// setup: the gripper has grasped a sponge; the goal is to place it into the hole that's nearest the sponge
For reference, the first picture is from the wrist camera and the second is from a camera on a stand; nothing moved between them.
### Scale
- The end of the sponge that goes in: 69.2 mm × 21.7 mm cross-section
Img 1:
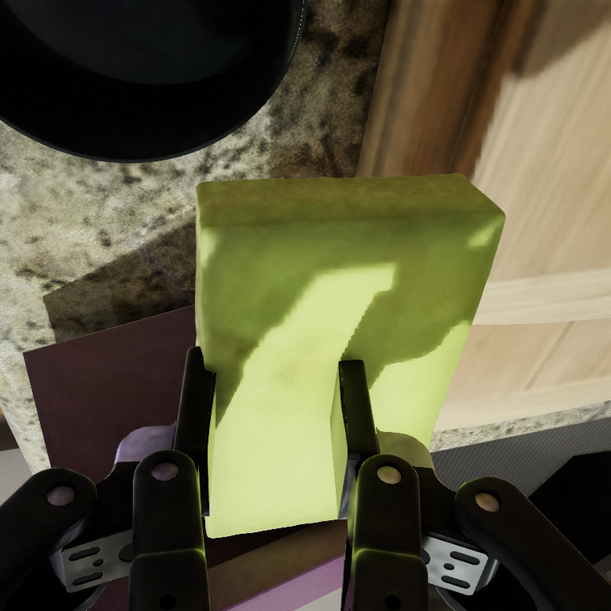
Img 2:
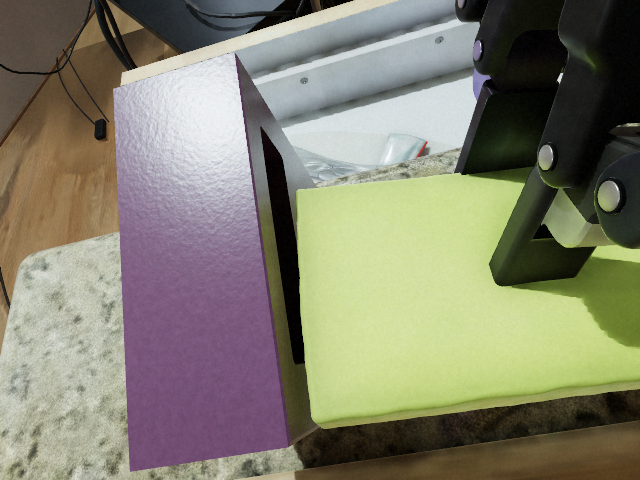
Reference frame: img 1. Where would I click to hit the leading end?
x=306, y=498

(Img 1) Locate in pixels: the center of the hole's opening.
x=244, y=511

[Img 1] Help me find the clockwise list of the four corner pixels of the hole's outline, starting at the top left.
x=121, y=517, x=324, y=438, x=359, y=504, x=145, y=598

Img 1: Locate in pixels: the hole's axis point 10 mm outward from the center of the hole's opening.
x=245, y=498

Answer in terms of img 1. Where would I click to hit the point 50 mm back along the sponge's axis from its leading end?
x=322, y=395

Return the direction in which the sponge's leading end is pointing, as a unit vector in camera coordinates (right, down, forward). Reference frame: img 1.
[-0.09, 0.78, 0.62]

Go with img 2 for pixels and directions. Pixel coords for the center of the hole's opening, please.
x=287, y=244

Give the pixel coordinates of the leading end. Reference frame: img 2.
x=302, y=304

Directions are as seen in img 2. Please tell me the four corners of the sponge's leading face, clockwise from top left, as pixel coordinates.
x=290, y=188, x=298, y=223, x=315, y=431, x=308, y=420

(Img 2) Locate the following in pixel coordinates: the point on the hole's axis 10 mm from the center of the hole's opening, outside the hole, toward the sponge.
x=317, y=237

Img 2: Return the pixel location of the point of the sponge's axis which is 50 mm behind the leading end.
x=473, y=284

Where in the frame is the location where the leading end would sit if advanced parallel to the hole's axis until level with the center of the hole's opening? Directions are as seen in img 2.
x=292, y=306

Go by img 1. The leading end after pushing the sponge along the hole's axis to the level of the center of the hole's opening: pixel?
x=305, y=501

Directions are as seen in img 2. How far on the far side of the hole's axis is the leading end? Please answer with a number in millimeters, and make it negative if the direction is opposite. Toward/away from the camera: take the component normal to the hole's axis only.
-10

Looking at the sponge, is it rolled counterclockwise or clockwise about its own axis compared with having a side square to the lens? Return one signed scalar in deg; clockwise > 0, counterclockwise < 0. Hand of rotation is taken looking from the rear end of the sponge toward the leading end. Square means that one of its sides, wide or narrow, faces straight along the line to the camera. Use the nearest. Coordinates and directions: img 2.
22

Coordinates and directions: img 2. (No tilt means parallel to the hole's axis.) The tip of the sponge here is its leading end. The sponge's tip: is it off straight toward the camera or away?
Toward, by 8°.

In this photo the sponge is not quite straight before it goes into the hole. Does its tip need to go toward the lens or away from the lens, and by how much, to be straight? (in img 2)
Away from the lens, 8°

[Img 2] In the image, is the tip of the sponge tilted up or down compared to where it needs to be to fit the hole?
up

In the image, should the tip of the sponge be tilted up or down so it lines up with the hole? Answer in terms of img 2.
down

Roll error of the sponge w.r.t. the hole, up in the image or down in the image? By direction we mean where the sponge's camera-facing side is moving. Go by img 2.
up
